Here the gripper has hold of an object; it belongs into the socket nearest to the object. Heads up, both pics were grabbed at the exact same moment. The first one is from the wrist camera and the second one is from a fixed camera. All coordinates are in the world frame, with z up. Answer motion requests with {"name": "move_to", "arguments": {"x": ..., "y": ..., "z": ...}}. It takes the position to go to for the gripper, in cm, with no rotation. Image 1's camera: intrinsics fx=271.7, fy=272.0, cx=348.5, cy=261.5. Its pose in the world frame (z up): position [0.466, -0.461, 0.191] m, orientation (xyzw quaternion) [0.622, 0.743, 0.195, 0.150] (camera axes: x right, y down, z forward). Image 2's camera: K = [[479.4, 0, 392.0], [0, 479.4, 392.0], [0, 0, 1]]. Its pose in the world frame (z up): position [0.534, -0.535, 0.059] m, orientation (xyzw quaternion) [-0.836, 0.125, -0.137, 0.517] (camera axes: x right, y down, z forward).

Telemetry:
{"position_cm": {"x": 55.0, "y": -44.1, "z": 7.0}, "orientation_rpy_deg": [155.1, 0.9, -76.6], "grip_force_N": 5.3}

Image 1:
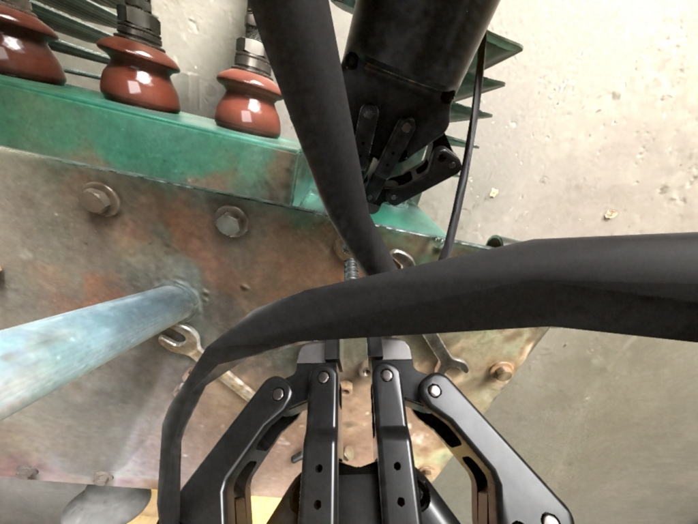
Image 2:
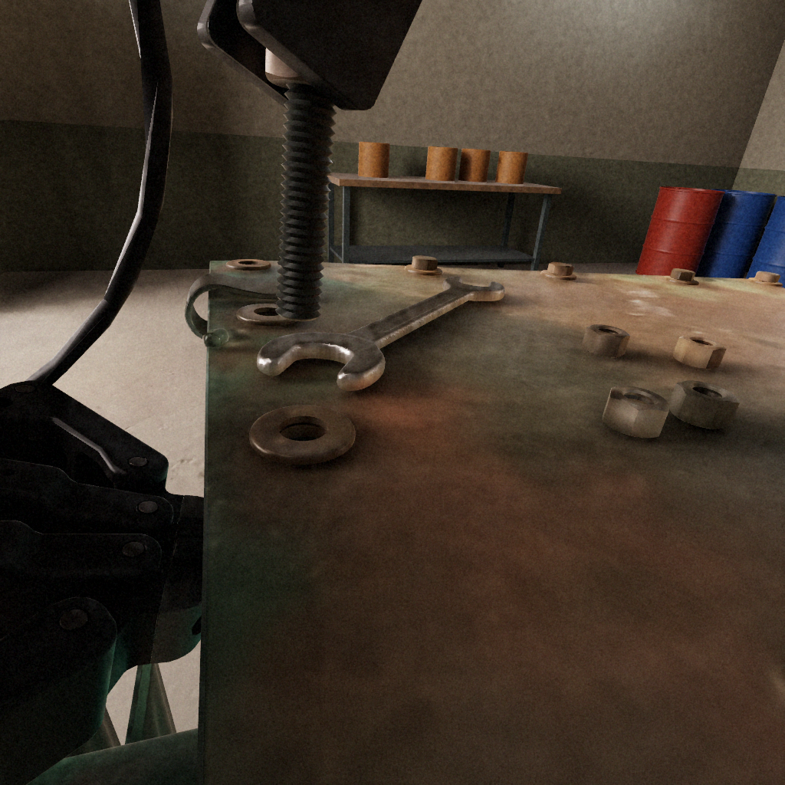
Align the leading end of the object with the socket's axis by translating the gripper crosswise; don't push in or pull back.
{"name": "move_to", "arguments": {"x": 55.2, "y": -44.1, "z": 7.0}}
